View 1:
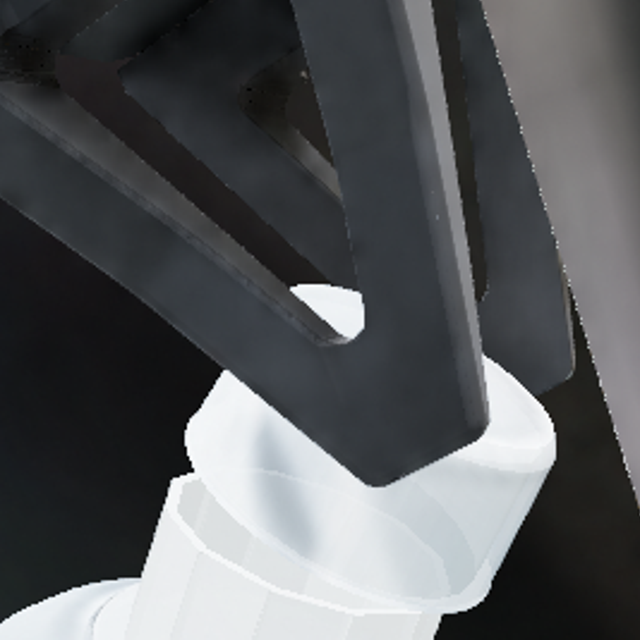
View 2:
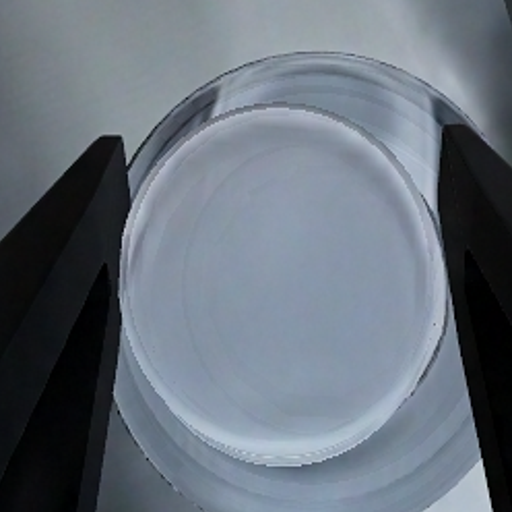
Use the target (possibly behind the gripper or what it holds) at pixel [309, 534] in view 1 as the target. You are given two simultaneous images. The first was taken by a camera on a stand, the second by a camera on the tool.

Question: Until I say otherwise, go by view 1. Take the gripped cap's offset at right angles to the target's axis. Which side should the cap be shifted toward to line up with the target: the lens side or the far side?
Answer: the lens side
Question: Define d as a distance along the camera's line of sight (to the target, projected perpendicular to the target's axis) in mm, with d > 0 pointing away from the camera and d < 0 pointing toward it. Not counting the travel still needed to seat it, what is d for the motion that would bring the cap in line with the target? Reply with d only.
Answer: -5.0
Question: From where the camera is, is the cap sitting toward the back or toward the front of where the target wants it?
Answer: back
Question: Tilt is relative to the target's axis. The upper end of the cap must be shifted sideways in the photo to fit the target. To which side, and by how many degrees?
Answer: Left, 9°
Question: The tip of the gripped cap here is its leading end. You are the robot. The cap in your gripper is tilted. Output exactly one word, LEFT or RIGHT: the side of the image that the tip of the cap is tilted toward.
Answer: LEFT
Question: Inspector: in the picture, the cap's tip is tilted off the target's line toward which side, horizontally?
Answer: Left
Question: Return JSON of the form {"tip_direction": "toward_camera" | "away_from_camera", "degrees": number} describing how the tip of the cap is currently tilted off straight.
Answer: {"tip_direction": "away_from_camera", "degrees": 3}
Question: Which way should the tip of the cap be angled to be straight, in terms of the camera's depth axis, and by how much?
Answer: Toward the camera, 3°
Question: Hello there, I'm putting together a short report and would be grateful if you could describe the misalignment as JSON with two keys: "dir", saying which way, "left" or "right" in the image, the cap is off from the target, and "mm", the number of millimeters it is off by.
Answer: {"dir": "right", "mm": 2.3}
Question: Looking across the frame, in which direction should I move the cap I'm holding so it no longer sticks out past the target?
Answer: To the left.
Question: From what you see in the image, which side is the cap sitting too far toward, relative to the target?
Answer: The right
